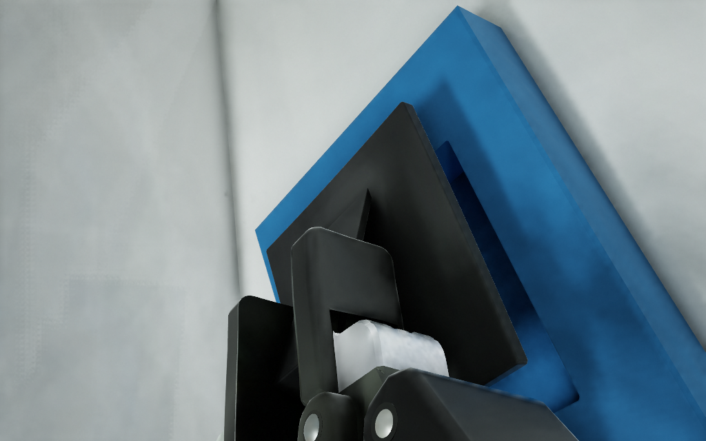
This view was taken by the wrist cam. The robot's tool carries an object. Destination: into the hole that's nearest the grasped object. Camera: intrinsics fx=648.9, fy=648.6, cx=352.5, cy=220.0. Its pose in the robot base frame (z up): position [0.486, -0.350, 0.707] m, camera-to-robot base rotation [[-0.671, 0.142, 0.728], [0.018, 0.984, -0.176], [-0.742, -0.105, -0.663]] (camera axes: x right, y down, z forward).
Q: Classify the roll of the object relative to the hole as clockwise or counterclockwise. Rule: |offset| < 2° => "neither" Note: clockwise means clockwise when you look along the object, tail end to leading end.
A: neither
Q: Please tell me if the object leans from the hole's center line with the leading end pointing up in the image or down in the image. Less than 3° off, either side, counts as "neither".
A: neither
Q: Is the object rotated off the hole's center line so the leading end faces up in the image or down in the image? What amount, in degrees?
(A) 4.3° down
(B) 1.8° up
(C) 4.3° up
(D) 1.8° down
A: D
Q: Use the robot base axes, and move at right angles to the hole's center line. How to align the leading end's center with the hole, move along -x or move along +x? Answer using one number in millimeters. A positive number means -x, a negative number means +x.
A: -0.3
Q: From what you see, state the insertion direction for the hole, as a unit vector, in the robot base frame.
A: [0.00, 0.00, -1.00]
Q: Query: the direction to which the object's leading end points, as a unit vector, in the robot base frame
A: [-0.04, 0.03, -1.00]
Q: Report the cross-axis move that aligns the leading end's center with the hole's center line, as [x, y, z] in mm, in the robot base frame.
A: [0.3, 7.4, 0.0]
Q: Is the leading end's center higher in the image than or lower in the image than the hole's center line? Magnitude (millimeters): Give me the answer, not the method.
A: 7.4 mm higher
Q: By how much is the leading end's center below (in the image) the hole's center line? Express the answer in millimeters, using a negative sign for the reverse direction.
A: -7.4
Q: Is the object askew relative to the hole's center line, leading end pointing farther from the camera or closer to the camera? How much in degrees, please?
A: 2.7° closer
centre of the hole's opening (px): (411, 325)
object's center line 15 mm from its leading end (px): (327, 290)
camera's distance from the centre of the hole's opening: 16.9 cm
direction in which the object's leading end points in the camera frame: [0.77, 0.13, 0.62]
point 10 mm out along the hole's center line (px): (383, 325)
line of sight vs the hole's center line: 42.8°
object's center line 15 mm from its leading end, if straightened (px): (329, 292)
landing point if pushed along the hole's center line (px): (411, 295)
